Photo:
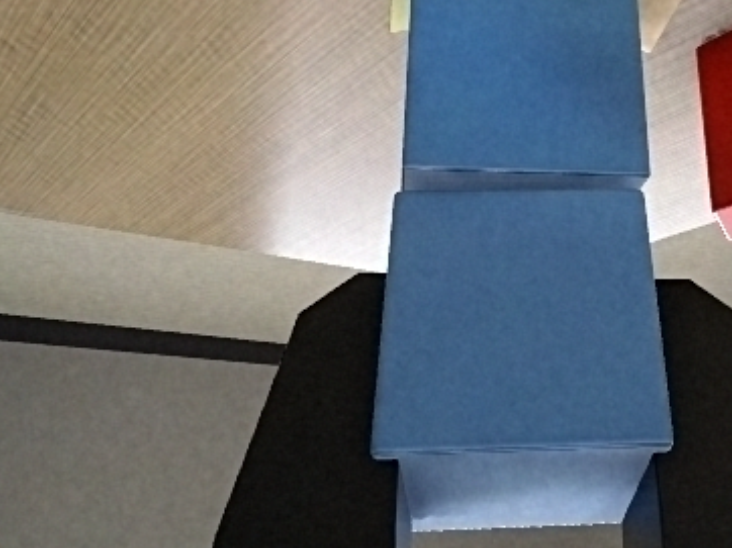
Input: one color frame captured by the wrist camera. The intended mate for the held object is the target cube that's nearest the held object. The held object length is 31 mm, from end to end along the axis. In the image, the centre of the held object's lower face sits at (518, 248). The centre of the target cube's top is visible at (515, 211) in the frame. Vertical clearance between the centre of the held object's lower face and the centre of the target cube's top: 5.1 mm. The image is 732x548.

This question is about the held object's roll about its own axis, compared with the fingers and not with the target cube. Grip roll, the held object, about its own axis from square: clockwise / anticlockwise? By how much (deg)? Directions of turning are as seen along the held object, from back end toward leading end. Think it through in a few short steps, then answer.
Across its leading end, its midline runs from (403, 250) to (631, 247)
Square in the fingers, that would run from (402, 249) to (631, 248)
So it's rolled about 1° anticlockwise
=> 1° anticlockwise

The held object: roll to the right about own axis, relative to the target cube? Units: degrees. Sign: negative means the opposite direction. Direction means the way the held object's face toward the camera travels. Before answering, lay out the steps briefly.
Across its leading end, its midline runs from (403, 250) to (631, 247)
Matched to the target cube, that would run from (402, 244) to (629, 253)
So it's rolled about 6° to the left
=> -6

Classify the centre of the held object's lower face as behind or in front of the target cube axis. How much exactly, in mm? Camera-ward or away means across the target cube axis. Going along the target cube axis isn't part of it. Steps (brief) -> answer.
Leading end at (518, 248), target cube at (515, 211)
Gap along the axis ≈ 5.1 mm
Pushed straight on, it lands at (518, 211)
Its miss has a component of 0.5 px away from the viewer
Scale that way ≈ 2.35 px/mm
Offset = 0.5 / 2.35 = 0.2 mm
=> 0.2 mm behind

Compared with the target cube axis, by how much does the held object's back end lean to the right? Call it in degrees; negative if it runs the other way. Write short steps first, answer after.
Leading end at (518, 248)
30 mm back along its center line: (521, 485)
If it were straight, that would be at (518, 495)
The difference has a component of 2.9 px to the right
At about 8.71 px/mm, that's 2.9 / 8.71 = 0.3 mm
Its back end leans asin(0.3 / 30) = 1° that way, so its leading end points to the left
=> +1

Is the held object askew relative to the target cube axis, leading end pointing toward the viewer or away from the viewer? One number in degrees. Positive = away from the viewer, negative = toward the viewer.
+14

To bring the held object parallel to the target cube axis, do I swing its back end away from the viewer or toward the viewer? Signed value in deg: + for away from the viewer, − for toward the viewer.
+14
